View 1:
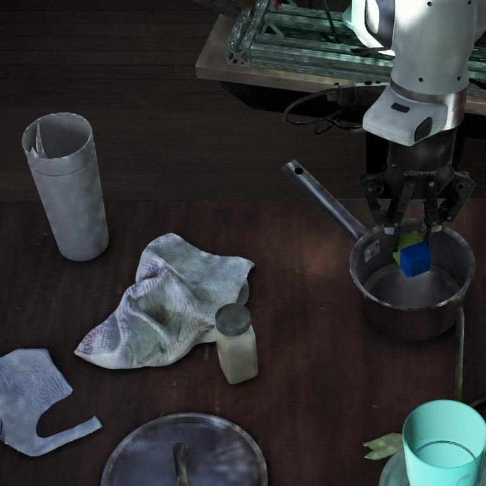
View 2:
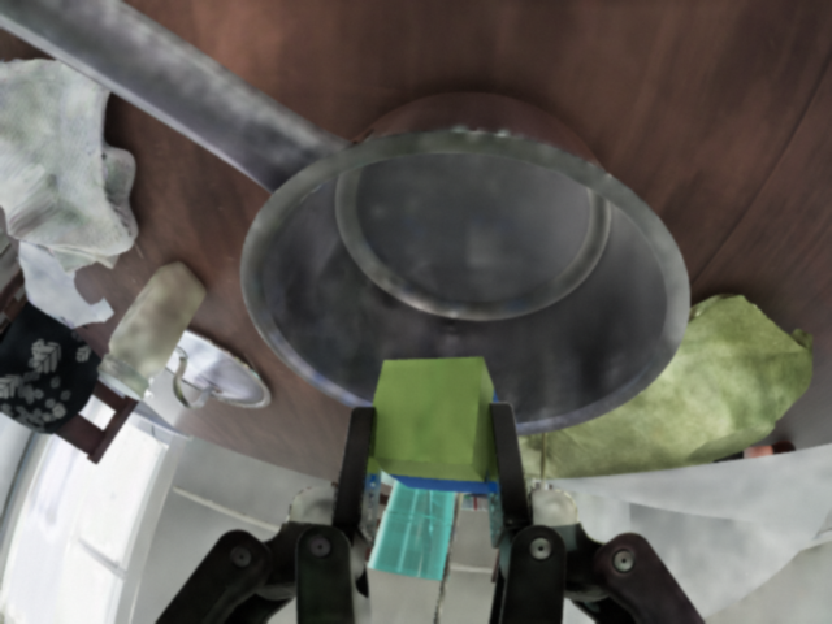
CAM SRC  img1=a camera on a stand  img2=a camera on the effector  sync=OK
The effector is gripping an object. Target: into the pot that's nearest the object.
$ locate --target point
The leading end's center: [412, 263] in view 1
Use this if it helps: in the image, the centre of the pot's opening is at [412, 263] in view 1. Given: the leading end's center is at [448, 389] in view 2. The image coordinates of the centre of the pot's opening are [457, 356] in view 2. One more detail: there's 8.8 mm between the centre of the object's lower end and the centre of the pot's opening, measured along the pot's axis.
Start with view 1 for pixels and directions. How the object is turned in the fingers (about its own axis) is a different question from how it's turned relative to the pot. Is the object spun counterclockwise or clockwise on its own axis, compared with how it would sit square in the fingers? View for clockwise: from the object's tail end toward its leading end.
Counterclockwise

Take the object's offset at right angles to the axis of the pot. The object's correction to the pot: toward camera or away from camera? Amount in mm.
Away from camera, 8.2 mm.

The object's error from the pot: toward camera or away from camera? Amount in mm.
Toward camera, 8.2 mm.
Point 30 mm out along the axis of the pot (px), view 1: [412, 246]
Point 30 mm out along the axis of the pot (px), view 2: [445, 439]
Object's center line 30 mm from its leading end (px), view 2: [435, 473]
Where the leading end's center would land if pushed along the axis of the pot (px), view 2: [451, 367]
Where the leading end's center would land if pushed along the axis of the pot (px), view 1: [411, 267]

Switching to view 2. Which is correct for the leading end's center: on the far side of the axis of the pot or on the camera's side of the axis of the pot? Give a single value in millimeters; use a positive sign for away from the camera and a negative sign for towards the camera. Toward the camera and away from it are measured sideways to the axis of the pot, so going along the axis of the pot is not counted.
8.1
